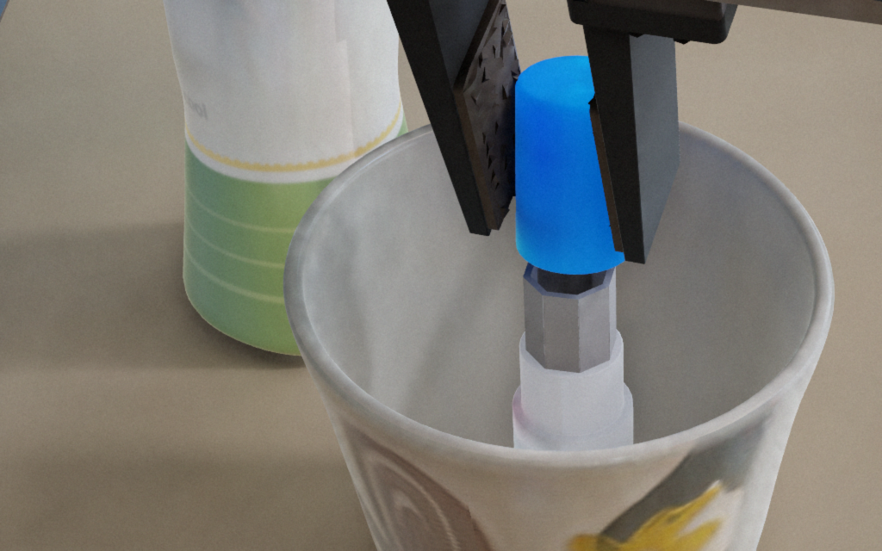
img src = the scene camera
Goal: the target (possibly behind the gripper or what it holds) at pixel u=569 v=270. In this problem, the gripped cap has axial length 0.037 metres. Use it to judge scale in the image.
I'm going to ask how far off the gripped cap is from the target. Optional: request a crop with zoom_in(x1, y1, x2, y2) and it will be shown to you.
zoom_in(380, 0, 750, 370)
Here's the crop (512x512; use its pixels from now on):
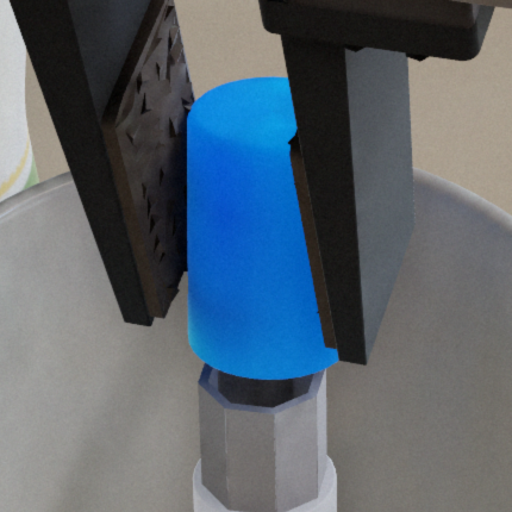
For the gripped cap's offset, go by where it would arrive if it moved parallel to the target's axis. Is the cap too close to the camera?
No.
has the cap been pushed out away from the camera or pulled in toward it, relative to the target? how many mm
pushed out away from the camera, 4.8 mm
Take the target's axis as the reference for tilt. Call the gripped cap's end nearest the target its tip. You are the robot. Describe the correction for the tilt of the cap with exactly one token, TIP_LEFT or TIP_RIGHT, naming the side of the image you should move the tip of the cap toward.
TIP_RIGHT
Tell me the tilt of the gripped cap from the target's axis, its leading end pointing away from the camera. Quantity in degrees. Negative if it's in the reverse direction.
-6
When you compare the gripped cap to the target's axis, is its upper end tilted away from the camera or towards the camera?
away
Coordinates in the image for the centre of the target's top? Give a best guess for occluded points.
[261, 374]
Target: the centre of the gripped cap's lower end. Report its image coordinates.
[269, 337]
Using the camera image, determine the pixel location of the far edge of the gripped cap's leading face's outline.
[268, 296]
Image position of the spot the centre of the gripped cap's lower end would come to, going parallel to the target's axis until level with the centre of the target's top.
[270, 353]
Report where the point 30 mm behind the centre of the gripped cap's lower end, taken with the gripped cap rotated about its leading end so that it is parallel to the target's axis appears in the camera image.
[265, 168]
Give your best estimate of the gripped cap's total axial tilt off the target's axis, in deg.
7°
